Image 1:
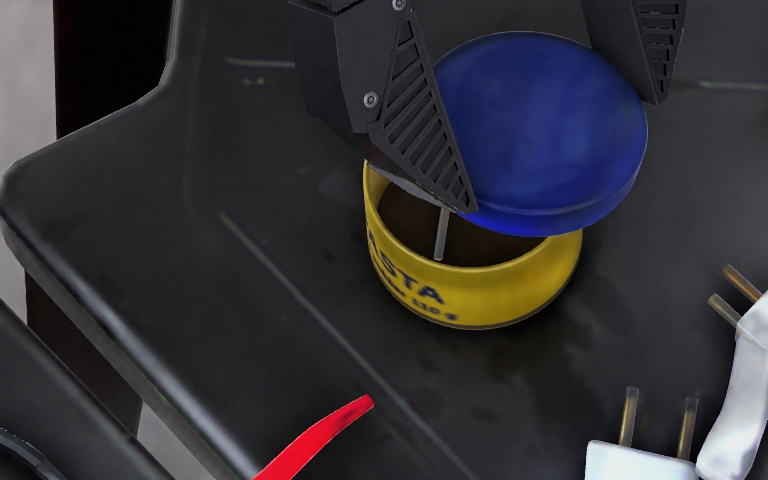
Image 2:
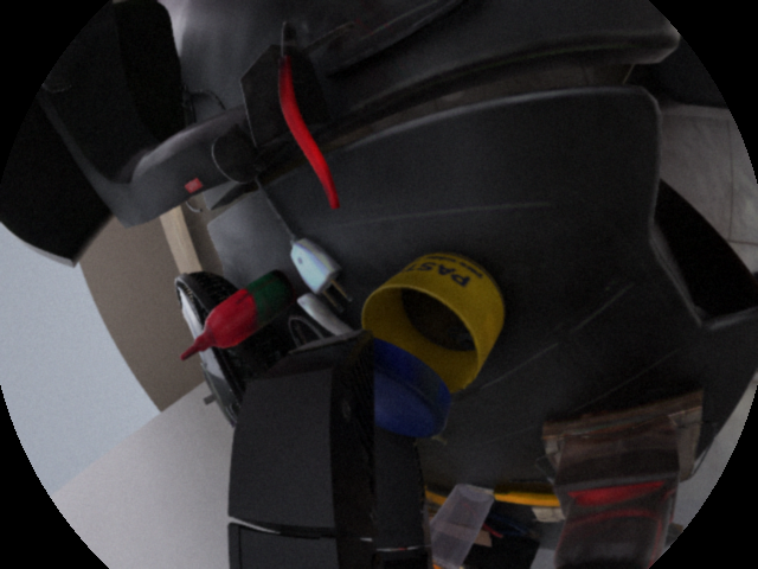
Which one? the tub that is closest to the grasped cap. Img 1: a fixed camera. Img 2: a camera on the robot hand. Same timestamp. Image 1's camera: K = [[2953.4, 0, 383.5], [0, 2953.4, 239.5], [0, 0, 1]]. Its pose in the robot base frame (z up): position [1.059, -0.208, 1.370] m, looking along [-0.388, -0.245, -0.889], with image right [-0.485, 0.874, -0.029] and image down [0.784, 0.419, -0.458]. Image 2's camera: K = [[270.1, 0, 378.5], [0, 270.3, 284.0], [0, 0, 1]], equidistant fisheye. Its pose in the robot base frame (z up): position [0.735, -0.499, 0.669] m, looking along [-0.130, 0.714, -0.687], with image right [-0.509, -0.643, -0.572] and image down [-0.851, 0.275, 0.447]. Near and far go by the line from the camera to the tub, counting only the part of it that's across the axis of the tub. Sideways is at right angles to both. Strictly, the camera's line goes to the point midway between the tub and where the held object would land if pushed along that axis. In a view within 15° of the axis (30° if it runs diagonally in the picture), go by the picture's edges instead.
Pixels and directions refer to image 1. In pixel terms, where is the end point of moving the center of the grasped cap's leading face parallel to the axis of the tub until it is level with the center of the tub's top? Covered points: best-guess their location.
[525, 172]
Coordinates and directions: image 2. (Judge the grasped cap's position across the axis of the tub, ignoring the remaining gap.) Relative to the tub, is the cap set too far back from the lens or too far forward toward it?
Too far back from the lens, 16.5 mm.
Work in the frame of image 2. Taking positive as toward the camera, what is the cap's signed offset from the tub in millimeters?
-16.5 mm
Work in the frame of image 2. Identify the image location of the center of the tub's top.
[414, 346]
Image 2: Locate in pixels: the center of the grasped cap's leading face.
[386, 380]
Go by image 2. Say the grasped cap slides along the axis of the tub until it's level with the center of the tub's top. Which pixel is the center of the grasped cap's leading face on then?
[402, 361]
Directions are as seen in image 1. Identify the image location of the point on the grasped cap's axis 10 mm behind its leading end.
[529, 127]
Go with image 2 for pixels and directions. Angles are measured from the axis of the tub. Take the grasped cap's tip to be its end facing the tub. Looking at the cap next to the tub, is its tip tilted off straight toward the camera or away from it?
Its tip is tilted off toward the camera.
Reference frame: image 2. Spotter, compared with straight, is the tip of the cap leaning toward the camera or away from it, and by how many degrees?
Toward the camera, 5°
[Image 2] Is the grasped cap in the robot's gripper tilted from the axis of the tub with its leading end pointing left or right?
left
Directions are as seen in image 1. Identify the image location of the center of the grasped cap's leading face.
[526, 148]
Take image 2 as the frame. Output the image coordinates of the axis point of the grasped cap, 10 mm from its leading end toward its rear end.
[377, 396]
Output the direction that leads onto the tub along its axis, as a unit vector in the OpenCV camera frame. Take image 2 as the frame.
[0.57, -0.45, 0.69]
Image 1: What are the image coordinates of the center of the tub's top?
[470, 174]
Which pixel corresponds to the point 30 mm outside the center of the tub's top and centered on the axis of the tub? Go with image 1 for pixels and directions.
[470, 125]
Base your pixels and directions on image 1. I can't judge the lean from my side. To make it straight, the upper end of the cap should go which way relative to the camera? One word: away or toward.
toward
